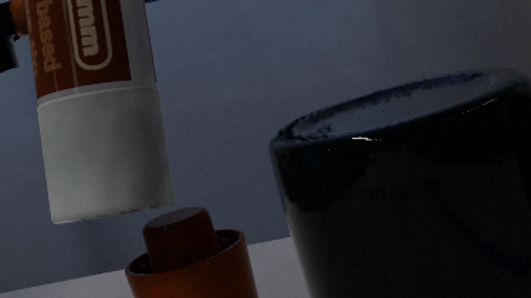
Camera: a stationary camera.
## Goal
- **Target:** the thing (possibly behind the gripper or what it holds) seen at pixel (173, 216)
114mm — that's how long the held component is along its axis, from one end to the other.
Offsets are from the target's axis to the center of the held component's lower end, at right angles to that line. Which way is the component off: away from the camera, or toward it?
toward
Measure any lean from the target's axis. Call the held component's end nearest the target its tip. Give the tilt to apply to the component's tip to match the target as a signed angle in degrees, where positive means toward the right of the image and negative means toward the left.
+8°
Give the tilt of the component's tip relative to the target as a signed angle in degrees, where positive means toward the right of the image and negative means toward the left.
-8°
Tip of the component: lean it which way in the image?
Right
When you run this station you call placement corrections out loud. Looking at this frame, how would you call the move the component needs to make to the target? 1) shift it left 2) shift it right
2
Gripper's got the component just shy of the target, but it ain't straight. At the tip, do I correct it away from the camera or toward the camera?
Away
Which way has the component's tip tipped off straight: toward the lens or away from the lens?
Toward the lens, by 12°.
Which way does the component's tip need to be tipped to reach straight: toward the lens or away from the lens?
Away from the lens, by 12°.
